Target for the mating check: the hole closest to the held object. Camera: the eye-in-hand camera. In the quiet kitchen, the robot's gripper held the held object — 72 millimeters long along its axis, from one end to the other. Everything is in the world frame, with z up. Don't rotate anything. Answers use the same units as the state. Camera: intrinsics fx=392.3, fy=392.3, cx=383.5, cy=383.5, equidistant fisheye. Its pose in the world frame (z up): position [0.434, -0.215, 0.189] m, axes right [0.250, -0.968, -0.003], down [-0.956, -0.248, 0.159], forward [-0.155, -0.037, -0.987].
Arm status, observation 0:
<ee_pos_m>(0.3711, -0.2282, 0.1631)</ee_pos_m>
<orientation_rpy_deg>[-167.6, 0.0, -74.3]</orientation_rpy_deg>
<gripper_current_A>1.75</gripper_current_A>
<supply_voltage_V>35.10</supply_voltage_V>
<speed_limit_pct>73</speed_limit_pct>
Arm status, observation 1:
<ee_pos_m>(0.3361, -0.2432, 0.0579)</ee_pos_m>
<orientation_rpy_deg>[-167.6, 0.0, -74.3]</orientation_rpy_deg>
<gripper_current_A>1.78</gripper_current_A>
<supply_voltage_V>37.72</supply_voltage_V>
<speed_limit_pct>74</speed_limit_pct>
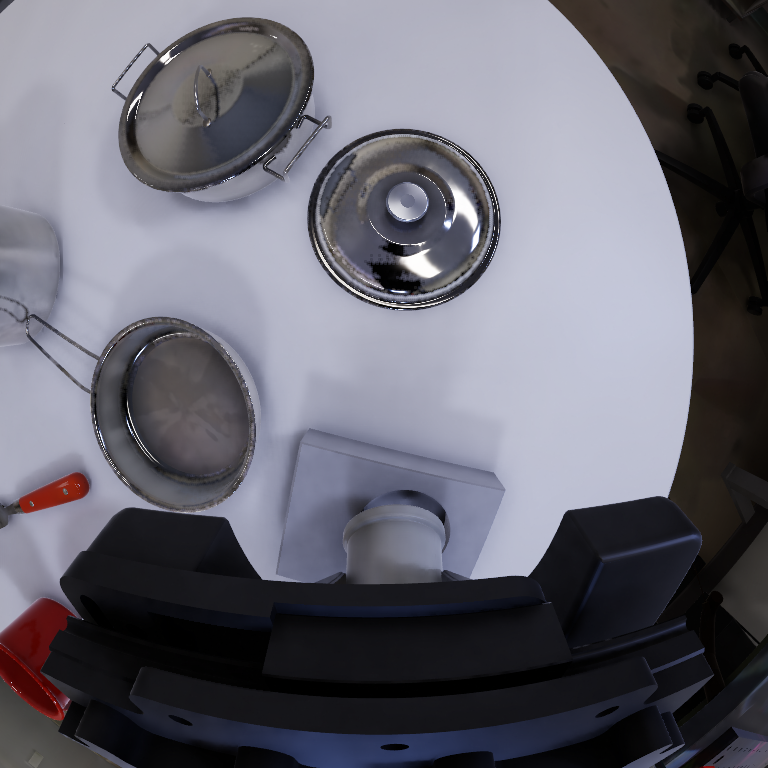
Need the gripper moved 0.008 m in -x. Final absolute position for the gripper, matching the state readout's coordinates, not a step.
(0.3281, -0.2432, 0.0579)
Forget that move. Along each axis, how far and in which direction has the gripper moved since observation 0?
(-0.0350, -0.0150, -0.1052)
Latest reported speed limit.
74%
